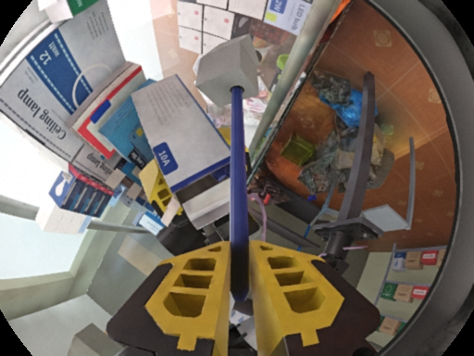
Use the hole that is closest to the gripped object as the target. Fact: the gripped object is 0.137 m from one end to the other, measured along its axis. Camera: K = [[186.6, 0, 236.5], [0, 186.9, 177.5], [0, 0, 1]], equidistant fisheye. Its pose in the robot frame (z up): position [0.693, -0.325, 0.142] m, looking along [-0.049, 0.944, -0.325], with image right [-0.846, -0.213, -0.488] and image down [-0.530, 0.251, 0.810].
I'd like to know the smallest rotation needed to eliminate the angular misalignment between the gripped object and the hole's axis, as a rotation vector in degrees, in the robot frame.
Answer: [-5, 0, -3]
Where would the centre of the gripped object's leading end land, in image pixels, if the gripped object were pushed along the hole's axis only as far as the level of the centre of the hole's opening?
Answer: (236, 90)
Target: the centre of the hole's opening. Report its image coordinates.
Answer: (237, 90)
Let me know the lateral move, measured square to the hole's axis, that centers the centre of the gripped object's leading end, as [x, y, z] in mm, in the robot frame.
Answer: [-0.3, 0.2, -0.1]
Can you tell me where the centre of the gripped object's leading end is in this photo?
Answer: (236, 90)
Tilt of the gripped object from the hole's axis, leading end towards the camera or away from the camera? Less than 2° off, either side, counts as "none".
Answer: Away
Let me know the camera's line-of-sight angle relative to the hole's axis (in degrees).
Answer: 48°
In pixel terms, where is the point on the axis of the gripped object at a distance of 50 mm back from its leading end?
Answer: (237, 147)
